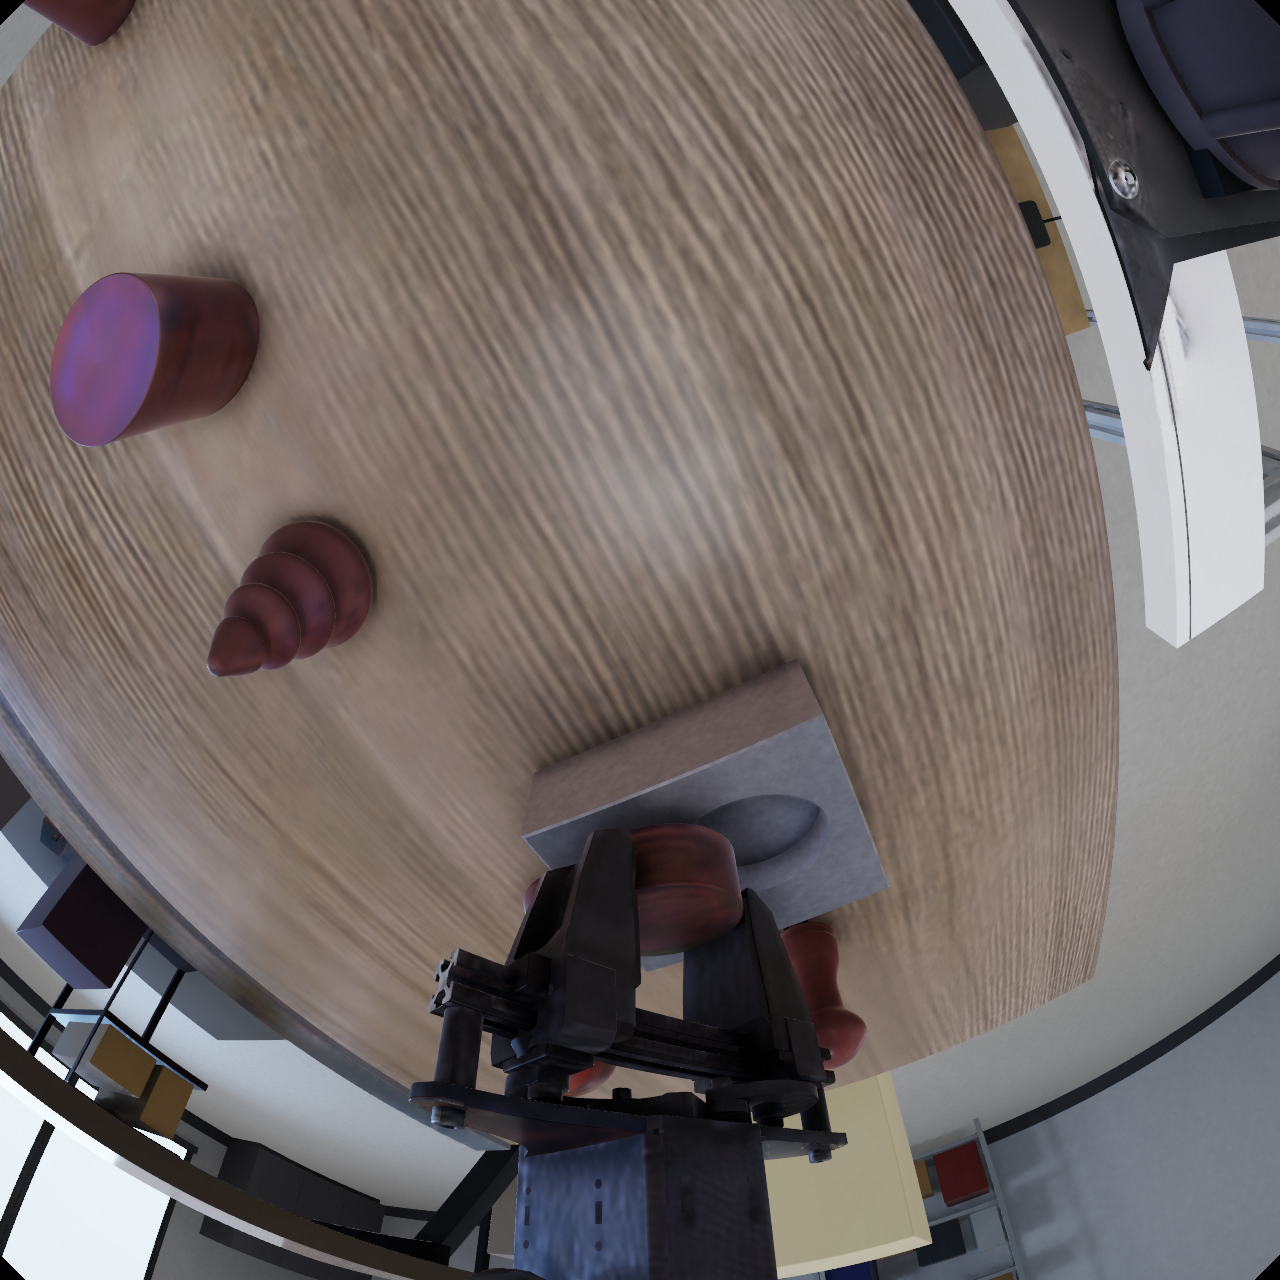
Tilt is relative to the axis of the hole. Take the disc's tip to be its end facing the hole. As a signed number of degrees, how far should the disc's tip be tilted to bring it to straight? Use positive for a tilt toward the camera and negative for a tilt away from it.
-7°
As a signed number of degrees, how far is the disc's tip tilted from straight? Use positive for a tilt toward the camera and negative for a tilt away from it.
+7°
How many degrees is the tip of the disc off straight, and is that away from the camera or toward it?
7°, toward the camera
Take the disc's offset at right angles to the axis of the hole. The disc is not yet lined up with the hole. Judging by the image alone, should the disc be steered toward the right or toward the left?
Toward the right
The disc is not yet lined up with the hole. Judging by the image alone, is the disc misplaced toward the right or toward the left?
Toward the left
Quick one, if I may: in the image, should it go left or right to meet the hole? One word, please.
right
